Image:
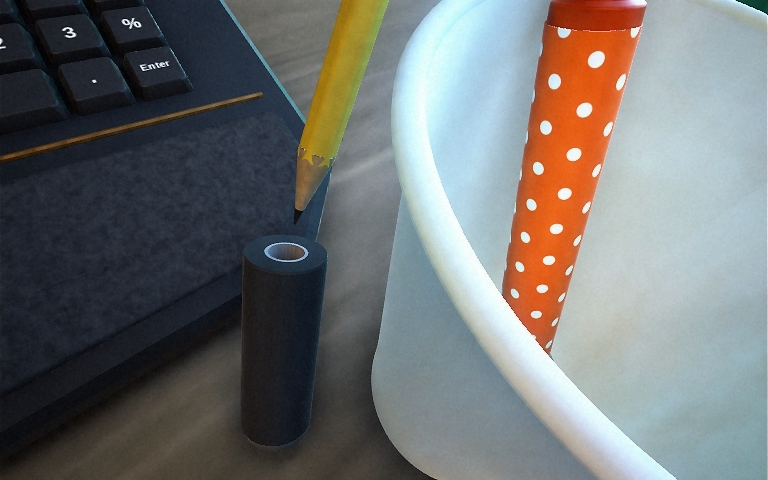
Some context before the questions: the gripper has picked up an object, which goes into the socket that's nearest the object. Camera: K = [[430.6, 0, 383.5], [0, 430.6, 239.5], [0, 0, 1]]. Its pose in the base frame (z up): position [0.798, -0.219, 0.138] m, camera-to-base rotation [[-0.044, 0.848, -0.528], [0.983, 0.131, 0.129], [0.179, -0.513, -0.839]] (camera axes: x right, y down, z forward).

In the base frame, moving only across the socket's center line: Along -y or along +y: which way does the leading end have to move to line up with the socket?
-y

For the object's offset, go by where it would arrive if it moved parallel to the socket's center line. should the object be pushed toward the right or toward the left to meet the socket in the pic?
toward the left

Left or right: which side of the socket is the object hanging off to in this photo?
right

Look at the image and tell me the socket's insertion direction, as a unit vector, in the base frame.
[0.56, 0.02, -0.83]

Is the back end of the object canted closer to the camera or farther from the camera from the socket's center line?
closer

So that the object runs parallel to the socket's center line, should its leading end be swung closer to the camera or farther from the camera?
closer

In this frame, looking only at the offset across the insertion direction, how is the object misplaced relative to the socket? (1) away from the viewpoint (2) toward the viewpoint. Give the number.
2

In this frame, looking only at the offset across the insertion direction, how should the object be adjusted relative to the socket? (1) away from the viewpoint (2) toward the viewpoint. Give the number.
1

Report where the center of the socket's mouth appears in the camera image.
[286, 251]

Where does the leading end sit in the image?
[294, 224]

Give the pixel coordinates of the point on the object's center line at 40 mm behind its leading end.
[355, 31]

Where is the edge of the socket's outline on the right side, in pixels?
[305, 252]

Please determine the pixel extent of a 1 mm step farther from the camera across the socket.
2.0

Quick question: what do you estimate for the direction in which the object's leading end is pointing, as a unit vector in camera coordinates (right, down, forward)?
[-0.36, 0.82, 0.45]

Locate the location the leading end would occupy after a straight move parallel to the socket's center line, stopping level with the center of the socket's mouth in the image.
[292, 256]

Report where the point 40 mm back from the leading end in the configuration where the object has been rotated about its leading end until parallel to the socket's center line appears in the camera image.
[309, 17]
